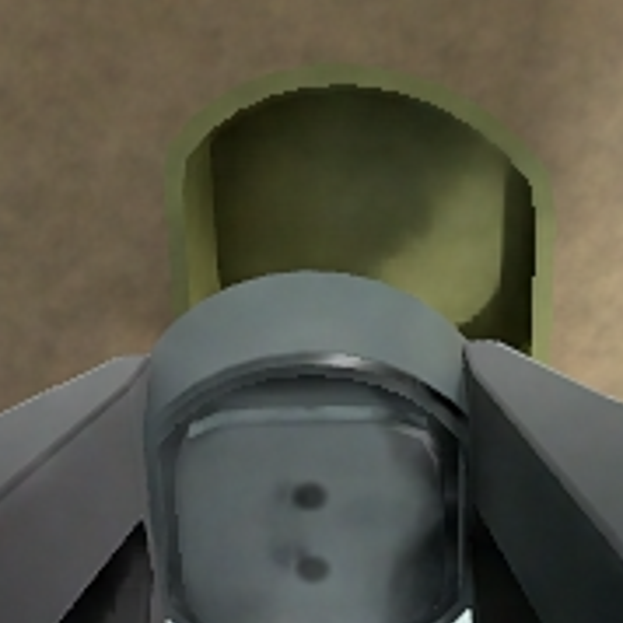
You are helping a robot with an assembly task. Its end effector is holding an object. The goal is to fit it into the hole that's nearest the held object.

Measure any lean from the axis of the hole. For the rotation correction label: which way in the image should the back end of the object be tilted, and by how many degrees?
Left, 12°
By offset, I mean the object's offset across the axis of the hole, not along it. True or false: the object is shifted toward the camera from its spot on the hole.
False
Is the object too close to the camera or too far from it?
Too far
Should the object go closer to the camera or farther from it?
Closer
